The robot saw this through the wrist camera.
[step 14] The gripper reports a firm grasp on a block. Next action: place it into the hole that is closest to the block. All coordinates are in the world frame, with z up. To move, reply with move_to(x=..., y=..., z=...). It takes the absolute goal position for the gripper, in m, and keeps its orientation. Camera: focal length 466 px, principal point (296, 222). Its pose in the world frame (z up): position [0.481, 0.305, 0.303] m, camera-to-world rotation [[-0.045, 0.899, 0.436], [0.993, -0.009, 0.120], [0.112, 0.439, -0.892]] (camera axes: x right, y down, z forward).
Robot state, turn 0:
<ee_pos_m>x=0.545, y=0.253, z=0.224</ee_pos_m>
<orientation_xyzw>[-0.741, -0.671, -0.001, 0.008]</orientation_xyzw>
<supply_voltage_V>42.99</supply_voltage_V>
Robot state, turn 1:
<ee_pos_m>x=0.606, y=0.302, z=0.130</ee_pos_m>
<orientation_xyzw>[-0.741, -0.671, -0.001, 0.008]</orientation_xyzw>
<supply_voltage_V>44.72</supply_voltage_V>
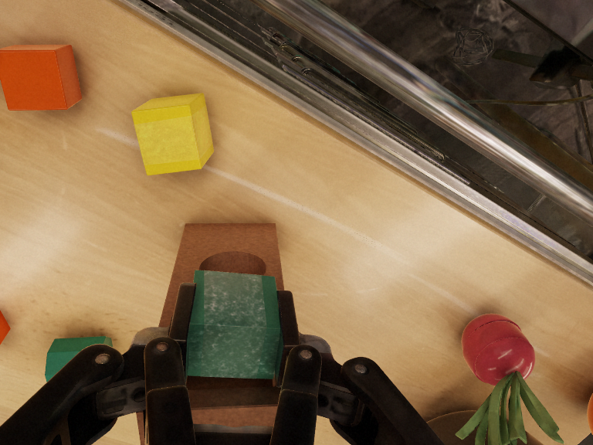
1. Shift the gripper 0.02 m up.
move_to(x=0.606, y=0.302, z=0.150)

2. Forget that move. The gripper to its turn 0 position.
move_to(x=0.545, y=0.253, z=0.224)

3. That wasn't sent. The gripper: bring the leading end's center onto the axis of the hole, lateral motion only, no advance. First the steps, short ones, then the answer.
Now at x=0.606, y=0.302, z=0.130
Move by x=0.000, y=0.000, z=-0.002
x: 0.606 + 0.000 = 0.606
y: 0.302 + 0.000 = 0.302
z: 0.130 - 0.002 = 0.128
Answer: move_to(x=0.606, y=0.302, z=0.128)
